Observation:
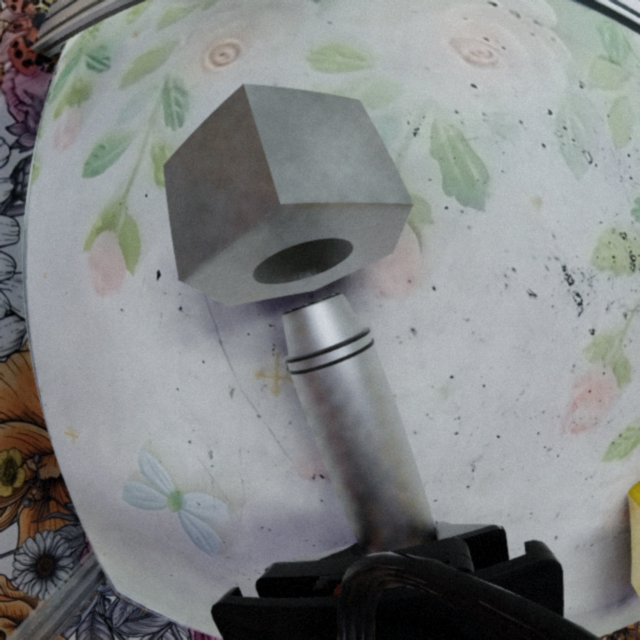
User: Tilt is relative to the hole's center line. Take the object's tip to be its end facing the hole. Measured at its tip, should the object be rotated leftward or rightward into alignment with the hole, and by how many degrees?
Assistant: Rightward, 3°
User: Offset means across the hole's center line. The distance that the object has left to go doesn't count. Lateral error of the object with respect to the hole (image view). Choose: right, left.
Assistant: Left
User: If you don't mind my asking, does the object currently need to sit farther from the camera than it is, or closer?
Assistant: closer
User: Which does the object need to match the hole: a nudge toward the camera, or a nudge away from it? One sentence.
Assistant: It needs a nudge toward the camera.
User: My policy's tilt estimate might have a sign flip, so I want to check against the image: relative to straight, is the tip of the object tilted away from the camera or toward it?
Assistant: The tip is tilted toward the camera.
